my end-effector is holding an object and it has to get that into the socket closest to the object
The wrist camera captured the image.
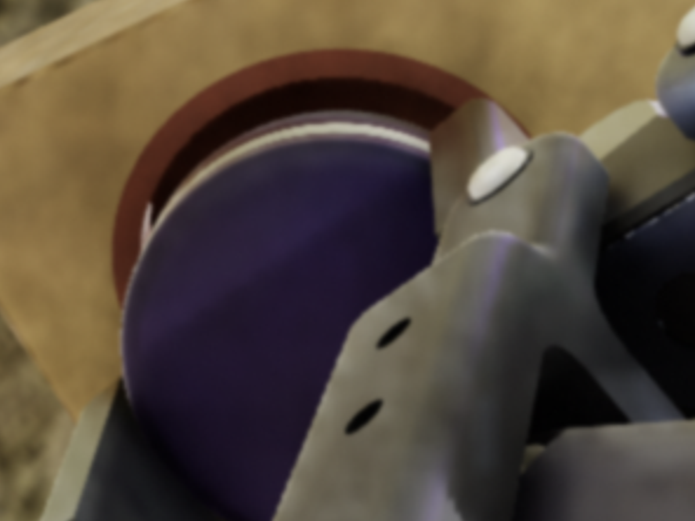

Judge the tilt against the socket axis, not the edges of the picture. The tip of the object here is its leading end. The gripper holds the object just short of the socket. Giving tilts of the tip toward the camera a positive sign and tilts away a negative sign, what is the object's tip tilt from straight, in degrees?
-10°
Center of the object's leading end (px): [339, 307]
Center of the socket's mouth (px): [341, 266]
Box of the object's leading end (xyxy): [140, 111, 542, 492]
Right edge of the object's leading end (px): [542, 316]
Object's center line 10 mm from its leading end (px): [337, 340]
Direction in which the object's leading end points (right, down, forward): [0.06, -0.26, 0.96]
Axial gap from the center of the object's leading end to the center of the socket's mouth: 9 mm
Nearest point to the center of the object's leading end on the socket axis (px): [340, 309]
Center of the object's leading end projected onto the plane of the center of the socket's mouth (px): [341, 264]
